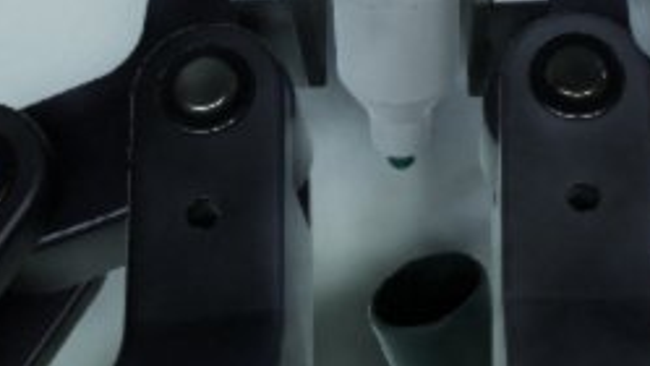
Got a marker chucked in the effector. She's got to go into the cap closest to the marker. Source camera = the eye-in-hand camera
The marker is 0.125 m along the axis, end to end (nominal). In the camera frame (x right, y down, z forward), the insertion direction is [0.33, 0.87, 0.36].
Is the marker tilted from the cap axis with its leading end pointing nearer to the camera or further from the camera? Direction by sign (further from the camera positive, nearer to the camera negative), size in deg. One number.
+16
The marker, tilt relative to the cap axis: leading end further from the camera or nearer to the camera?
further
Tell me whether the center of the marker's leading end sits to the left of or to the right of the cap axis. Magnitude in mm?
3 mm right
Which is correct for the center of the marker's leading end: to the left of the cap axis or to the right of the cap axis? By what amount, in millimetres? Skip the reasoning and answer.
3 mm right
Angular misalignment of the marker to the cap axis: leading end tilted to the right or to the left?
left
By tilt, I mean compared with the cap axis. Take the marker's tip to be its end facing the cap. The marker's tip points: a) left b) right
a
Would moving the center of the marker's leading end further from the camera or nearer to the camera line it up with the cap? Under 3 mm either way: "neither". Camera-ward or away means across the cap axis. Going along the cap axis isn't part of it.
neither
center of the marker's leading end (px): (401, 165)
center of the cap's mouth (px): (426, 289)
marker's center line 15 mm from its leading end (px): (399, 72)
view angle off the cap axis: 58 degrees
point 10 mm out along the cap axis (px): (401, 229)
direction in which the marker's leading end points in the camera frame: [0.00, 0.83, 0.56]
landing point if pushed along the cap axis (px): (447, 274)
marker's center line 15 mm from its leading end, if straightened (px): (360, 66)
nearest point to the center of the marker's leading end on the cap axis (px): (380, 179)
